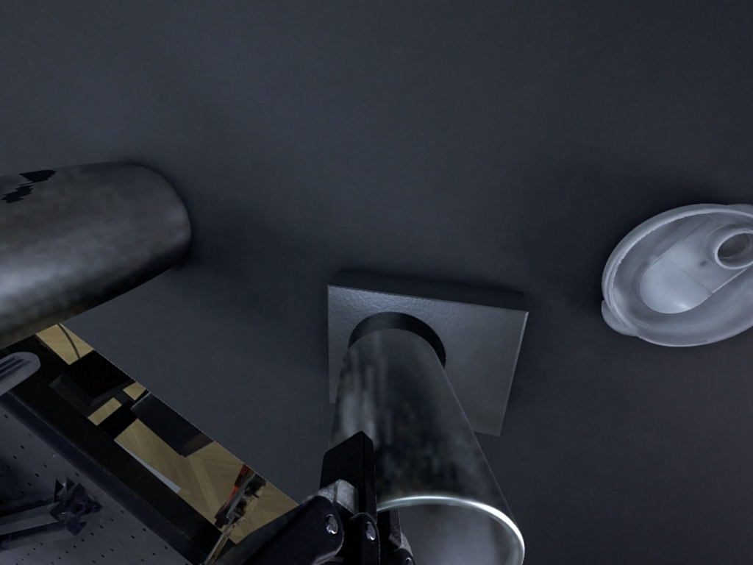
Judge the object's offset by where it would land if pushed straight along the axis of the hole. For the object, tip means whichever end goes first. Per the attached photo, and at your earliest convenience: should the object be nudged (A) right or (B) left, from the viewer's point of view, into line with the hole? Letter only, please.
A
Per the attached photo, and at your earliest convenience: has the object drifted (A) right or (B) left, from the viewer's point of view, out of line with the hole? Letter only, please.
B
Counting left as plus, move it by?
-1 mm
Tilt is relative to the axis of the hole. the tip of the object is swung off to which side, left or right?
left
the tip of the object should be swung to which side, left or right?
right
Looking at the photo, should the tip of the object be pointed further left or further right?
It should be pointed further right.
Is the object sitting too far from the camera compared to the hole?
Yes
